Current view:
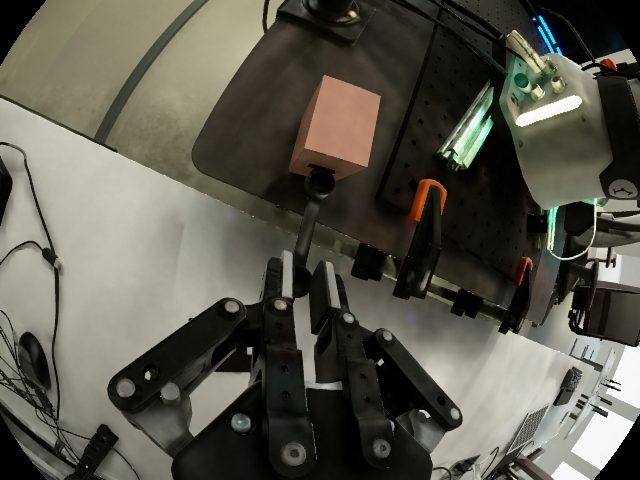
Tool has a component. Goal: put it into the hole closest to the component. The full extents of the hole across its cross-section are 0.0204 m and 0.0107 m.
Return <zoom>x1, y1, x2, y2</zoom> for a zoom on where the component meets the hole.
<zoom>280, 160, 410, 290</zoom>
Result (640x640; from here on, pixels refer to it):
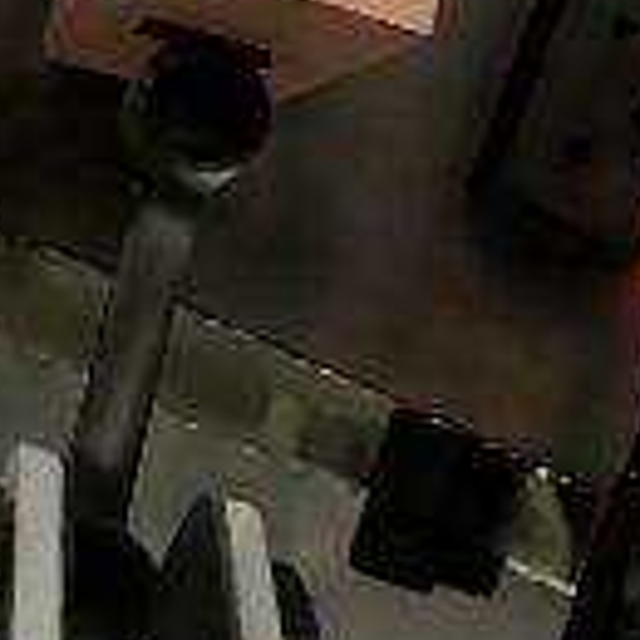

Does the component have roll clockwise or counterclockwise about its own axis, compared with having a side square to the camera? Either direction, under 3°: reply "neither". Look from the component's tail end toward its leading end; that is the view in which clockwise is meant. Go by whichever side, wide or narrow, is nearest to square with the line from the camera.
clockwise

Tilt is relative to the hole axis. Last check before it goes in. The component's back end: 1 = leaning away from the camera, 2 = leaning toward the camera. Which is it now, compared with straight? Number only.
2

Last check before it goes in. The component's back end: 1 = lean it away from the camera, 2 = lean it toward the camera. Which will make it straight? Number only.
1

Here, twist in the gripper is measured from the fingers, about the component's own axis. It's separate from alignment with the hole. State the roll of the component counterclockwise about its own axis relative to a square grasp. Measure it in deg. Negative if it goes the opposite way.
-1.0

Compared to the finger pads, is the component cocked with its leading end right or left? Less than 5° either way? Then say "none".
none

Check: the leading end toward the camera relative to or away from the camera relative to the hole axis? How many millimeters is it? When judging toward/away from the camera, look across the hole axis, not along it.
Hard to tell from this view: somewhere between 6.0 mm toward and 6.0 mm away. I'd look again from closer, or from another side.

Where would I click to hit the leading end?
(209, 54)

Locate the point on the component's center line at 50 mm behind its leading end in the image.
(127, 409)

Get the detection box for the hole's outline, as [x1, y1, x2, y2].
[132, 16, 293, 70]

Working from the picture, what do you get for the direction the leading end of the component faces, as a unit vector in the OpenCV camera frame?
[0.21, -0.96, 0.21]

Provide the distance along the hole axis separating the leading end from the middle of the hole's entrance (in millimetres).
1.5 mm

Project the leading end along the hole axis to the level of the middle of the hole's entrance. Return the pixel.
(212, 44)

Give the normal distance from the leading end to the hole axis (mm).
0.1 mm
